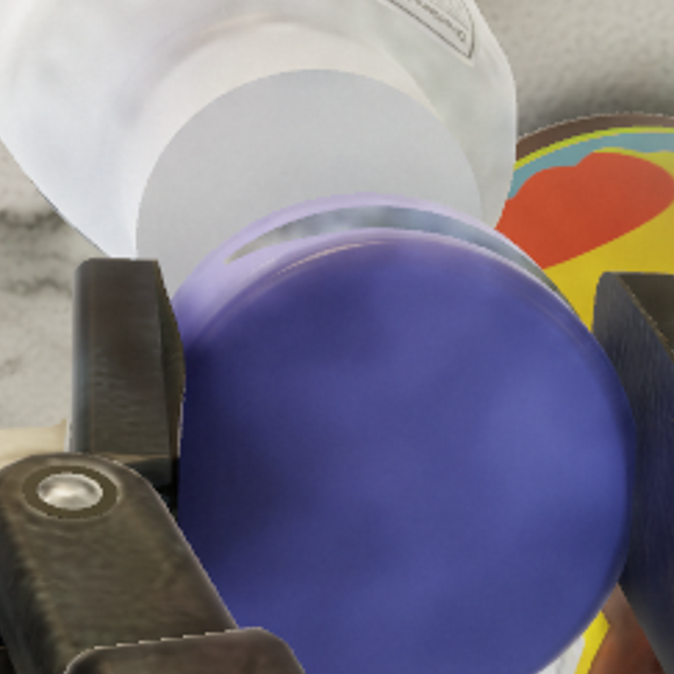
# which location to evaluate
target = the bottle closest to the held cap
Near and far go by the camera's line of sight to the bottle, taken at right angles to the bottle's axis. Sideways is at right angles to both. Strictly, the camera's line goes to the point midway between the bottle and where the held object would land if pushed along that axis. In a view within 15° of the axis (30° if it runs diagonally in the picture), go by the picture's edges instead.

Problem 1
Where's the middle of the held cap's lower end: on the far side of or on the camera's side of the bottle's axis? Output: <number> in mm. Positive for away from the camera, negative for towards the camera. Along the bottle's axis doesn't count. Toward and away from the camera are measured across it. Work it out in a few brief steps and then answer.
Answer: Leading end at (366, 418), bottle at (309, 236)
Gap along the axis ≈ 31.1 mm
Pushed straight on, it lands at (304, 267)
Its miss has a component of 26.1 px away from the camera
Scale that way ≈ 9.2 px/mm
Offset = 26.1 / 9.2 = 2.8 mm
Answer: 2.8
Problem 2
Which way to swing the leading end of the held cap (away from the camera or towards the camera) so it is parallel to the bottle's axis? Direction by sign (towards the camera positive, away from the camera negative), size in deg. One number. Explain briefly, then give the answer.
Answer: If it were straight, the held cap would be seen about 30° from end-on
It's seen about 23° from end-on
Its back end leans 30 - 23 = 7° towards the camera, so its leading end points away from the camera
Answer: 7
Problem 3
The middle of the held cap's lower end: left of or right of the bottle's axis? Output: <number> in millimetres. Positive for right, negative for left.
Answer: -1.6
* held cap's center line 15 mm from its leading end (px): (397, 492)
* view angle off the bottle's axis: 25°
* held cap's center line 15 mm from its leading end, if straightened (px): (404, 513)
